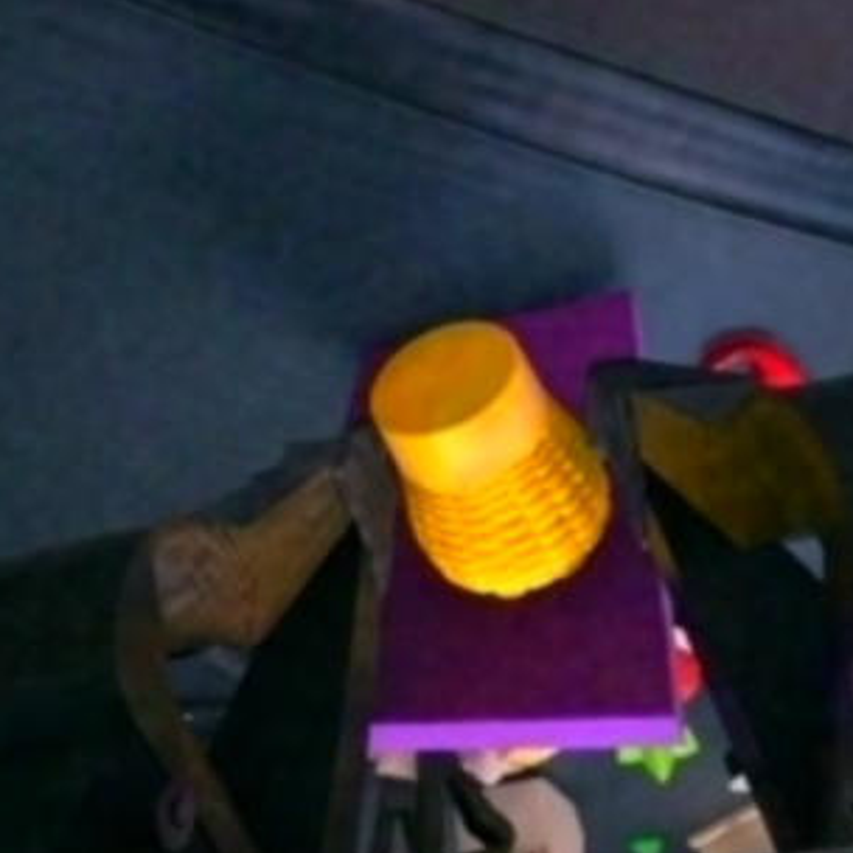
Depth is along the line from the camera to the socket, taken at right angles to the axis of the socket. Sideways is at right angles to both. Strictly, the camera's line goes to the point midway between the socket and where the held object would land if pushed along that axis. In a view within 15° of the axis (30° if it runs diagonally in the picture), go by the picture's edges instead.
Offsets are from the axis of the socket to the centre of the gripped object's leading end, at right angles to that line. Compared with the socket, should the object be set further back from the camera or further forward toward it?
Further back

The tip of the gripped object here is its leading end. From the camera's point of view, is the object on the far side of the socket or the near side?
The near side

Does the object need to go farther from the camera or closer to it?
Farther from the camera, by 11 mm.
